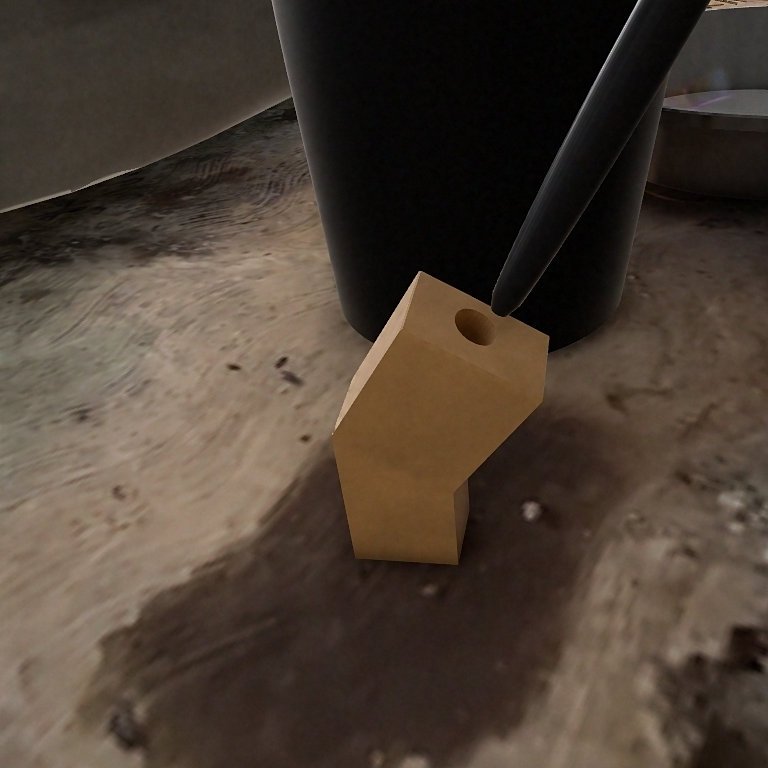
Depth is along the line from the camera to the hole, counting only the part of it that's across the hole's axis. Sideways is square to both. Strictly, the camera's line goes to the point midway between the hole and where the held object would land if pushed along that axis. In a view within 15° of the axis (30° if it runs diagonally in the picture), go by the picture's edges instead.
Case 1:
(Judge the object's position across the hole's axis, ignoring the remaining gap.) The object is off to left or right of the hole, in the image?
Right
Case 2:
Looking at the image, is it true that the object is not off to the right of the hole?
No
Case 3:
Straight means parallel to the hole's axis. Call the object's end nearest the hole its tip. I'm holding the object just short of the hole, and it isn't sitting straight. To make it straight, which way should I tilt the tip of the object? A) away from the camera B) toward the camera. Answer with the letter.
A
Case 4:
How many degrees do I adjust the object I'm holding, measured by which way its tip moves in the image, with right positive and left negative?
-8°
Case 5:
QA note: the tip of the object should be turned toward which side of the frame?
Left
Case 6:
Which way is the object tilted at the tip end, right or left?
Right
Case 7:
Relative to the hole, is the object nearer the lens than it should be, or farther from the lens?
Nearer
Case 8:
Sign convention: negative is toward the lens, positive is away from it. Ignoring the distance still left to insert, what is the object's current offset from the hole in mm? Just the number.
-2
